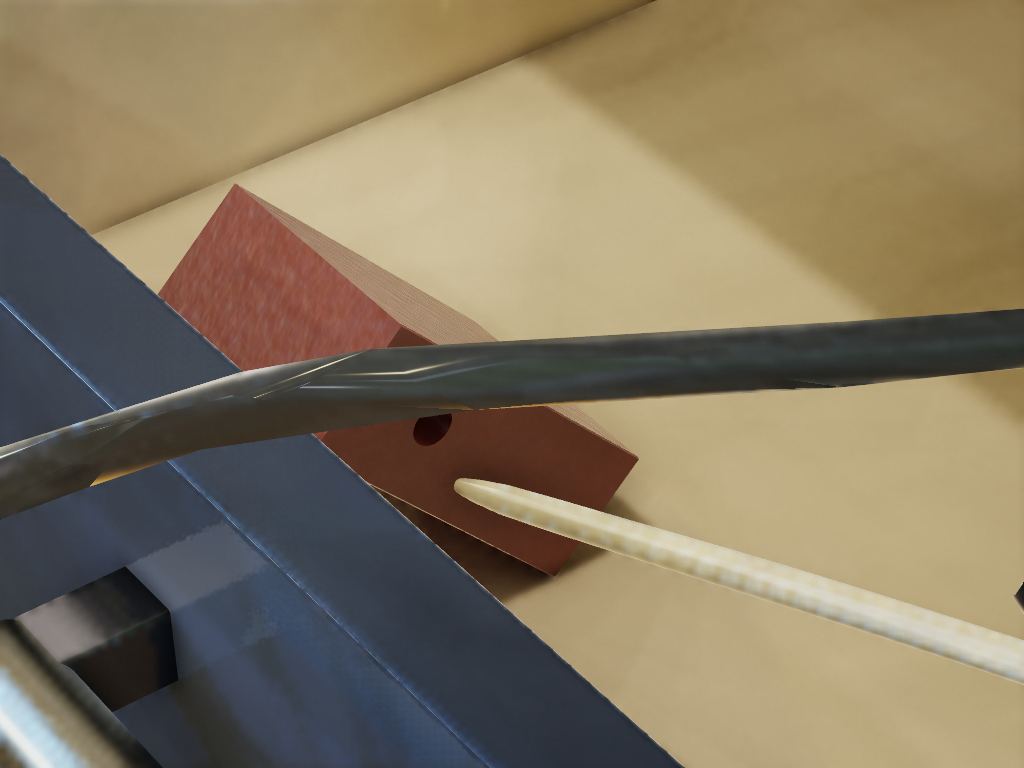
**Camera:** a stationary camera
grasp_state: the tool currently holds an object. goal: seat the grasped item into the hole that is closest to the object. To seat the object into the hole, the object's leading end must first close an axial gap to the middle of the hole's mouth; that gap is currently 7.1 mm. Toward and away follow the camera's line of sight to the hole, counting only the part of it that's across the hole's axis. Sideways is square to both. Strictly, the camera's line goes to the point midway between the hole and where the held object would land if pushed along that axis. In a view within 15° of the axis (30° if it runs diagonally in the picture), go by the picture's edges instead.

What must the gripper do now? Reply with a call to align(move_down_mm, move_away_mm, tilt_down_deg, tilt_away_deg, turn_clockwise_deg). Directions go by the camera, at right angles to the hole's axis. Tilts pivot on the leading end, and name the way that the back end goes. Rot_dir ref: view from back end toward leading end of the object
align(-4.7, -7.1, 13, 19, 0)
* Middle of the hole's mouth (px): (432, 425)
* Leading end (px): (458, 485)
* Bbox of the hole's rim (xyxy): [413, 405, 451, 446]
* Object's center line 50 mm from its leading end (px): (617, 535)
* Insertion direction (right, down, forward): [-0.57, -0.48, 0.66]
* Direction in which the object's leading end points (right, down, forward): [-0.52, -0.14, 0.84]
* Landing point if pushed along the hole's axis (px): (435, 464)
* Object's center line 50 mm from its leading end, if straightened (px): (631, 639)
